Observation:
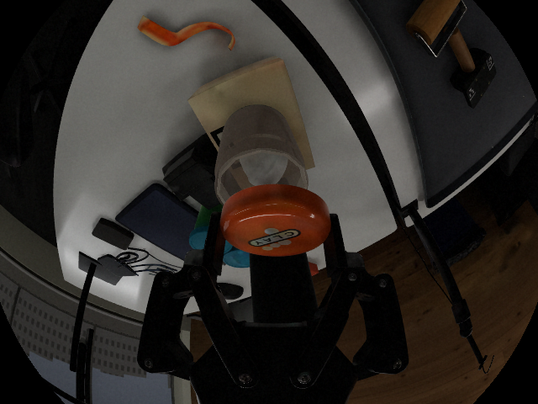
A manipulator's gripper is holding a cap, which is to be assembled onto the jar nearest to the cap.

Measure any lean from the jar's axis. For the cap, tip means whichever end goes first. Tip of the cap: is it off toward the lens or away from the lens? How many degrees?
Toward the lens, 8°
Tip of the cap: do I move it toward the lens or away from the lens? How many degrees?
Away from the lens, 8°
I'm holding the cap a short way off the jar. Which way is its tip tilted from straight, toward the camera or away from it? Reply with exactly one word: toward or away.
toward
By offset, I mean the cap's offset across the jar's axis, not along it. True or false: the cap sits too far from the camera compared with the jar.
True
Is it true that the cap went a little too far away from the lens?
Yes
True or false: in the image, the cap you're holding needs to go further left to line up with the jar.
True
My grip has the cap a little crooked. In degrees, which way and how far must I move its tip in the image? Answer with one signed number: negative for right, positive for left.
8°
